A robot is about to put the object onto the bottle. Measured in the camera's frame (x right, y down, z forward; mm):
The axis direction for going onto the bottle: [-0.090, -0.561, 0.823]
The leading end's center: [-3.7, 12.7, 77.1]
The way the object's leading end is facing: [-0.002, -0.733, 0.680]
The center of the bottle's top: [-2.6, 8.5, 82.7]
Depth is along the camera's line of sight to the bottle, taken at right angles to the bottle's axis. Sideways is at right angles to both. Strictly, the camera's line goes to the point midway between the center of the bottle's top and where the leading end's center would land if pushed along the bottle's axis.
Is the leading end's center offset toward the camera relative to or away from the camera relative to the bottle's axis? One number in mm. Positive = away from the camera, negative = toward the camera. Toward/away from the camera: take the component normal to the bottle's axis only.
0.3
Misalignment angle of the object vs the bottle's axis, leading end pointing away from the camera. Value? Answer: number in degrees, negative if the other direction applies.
-12.6
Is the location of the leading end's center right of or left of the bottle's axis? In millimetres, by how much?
1.7 mm left
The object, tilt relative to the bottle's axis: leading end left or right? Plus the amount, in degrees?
5.4° right
